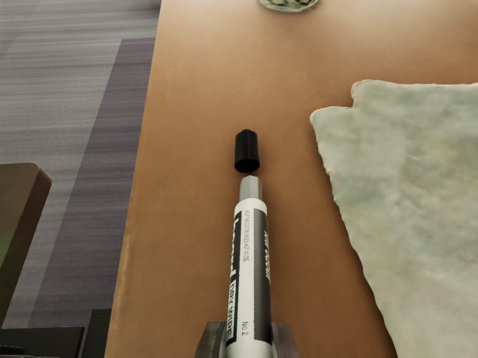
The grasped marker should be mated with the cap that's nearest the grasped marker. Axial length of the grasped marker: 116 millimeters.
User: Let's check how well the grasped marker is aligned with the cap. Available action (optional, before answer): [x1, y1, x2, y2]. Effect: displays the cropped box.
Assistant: [190, 130, 330, 270]
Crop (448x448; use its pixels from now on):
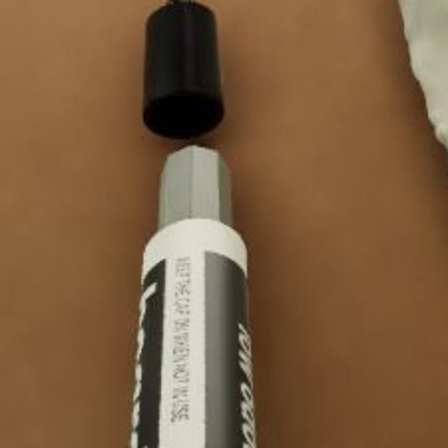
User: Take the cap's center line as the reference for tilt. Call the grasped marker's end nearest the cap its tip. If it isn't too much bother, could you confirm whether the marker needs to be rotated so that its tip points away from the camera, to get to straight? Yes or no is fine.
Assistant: No
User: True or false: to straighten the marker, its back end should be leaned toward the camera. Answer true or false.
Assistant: false
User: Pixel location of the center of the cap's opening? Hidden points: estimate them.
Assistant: [183, 115]
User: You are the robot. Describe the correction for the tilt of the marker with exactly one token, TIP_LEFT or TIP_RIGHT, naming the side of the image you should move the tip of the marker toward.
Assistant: TIP_LEFT
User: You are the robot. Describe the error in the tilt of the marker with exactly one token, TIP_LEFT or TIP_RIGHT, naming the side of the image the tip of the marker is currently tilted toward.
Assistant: TIP_RIGHT
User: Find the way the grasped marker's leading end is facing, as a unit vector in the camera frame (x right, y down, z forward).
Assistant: [0.04, -0.59, 0.81]
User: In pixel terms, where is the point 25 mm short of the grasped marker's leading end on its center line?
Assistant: [194, 257]
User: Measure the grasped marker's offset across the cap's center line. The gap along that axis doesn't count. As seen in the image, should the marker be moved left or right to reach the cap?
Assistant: Left
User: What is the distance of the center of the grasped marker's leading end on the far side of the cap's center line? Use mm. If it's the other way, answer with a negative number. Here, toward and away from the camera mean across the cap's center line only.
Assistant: -0.2
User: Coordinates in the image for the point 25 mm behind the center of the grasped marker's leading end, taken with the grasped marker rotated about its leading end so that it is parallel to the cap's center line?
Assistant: [199, 287]
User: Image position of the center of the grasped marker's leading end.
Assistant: [195, 173]
